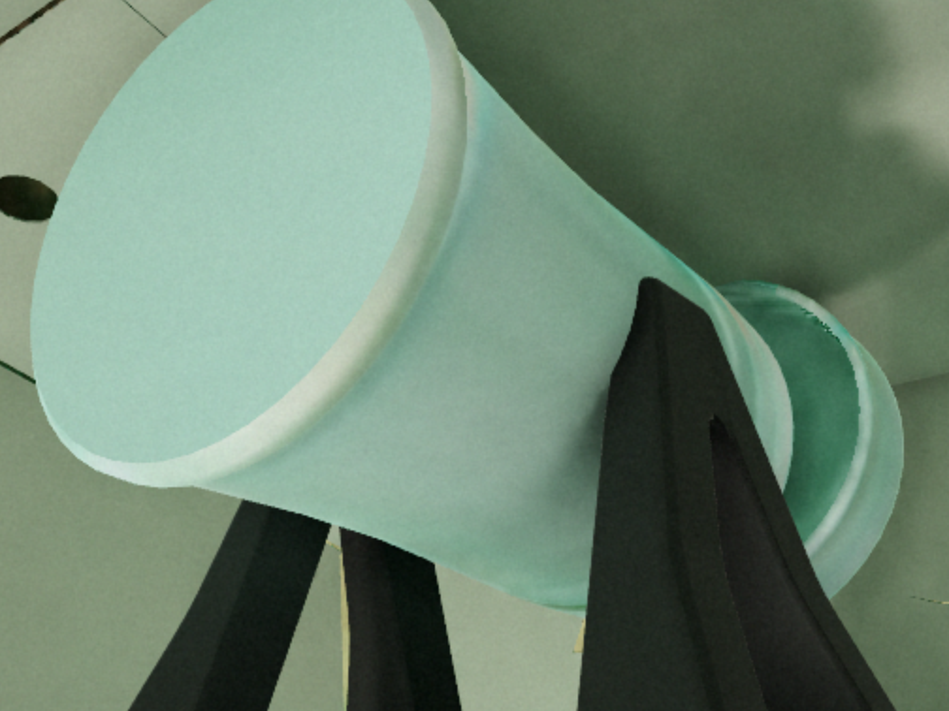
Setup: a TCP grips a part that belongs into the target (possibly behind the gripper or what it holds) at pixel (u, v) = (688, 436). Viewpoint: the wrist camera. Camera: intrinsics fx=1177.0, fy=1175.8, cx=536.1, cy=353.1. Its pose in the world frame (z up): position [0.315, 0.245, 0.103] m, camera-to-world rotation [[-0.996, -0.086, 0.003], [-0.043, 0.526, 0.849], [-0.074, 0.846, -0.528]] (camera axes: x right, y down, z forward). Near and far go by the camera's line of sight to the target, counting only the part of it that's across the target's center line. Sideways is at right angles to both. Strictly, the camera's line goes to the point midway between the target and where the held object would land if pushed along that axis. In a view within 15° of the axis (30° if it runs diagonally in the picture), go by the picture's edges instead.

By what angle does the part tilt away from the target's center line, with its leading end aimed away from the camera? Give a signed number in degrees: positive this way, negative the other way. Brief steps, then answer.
If it were straight, the part would be seen about 40° from end-on
It's seen about 34° from end-on
Its tail end leans 40 - 34 = 6° towards the camera, so its leading end points away from the camera
Answer: +6

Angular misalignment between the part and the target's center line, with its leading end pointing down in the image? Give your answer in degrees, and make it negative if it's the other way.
-5

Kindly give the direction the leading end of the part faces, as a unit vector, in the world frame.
[-0.57, 0.81, -0.15]

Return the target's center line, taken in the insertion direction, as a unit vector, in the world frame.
[-0.58, 0.82, 0.00]

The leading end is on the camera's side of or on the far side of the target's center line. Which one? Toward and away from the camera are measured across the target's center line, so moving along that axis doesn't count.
far side

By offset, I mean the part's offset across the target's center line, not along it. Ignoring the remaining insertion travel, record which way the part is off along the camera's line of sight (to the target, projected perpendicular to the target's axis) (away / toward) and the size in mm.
Away, 3.2 mm
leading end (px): [630, 449]
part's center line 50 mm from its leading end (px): [400, 311]
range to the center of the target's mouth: 16.3 cm
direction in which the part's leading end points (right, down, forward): [0.54, 0.35, 0.77]
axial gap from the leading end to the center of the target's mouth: 3.5 mm
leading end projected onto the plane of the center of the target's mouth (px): [642, 460]
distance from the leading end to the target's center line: 7.4 mm
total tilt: 8°
